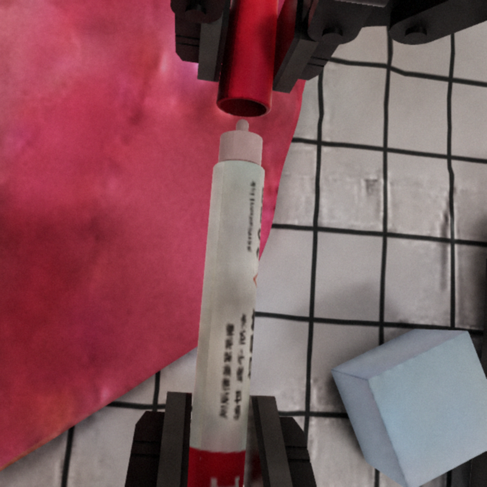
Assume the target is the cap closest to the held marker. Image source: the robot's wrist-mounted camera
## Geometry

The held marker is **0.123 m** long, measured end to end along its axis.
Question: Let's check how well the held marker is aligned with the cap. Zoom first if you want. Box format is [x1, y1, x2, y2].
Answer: [130, 30, 380, 280]
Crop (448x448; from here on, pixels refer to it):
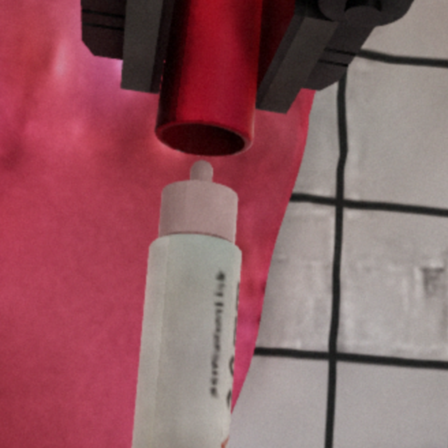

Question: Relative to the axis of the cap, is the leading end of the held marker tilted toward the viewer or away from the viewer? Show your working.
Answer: If it were straight, the held marker would be seen about 70° from end-on
It's seen about 66° from end-on
Its back end leans 70 - 66 = 4° toward the viewer, so its leading end points away from the viewer
=> Away

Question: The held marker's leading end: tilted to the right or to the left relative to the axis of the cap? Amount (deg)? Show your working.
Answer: Leading end at [202, 160]
30 mm back along its center line: [189, 336]
If it were straight, that would be at [183, 338]
The difference has a component of 5.3 px to the right
At about 6.22 px/mm, that's 5.3 / 6.22 = 0.9 mm
Its back end leans asin(0.9 / 30) = 2° that way, so its leading end points to the left
=> 2 deg left

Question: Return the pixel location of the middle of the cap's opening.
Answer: [203, 140]

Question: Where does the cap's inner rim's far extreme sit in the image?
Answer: [201, 155]

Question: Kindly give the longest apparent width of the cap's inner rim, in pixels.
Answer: 84

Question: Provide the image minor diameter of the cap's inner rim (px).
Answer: 31

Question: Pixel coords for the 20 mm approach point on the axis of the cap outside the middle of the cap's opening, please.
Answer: [190, 257]

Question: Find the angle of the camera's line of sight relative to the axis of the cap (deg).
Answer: 69

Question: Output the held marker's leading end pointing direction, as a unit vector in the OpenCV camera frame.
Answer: [0.07, -0.98, 0.19]

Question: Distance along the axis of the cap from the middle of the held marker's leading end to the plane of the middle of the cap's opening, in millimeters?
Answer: 3.5 mm

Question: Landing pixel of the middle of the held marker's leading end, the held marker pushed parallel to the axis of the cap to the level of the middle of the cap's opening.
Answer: [204, 140]
